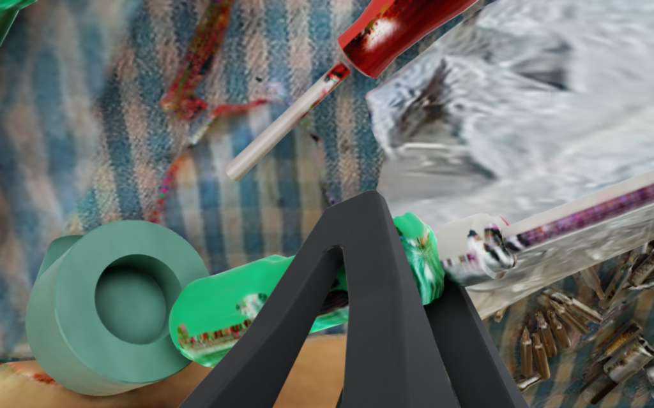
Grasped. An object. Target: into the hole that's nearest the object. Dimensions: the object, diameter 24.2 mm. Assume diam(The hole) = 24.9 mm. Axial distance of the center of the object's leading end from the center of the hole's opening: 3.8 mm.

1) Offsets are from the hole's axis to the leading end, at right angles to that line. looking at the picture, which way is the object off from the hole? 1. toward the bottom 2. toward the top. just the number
1
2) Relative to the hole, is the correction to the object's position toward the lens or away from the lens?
Toward the lens
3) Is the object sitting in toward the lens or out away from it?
out
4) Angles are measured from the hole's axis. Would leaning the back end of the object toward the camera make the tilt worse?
No
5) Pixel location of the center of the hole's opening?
(140, 298)
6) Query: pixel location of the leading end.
(194, 328)
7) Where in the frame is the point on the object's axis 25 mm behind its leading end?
(255, 308)
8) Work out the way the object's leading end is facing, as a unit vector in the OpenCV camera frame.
[-0.72, 0.31, 0.62]
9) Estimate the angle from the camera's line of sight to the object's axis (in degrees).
39 degrees
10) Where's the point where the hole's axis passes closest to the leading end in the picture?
(145, 295)
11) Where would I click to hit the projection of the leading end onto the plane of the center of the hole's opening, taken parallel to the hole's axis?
(189, 330)
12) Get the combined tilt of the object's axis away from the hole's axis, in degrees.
12 degrees
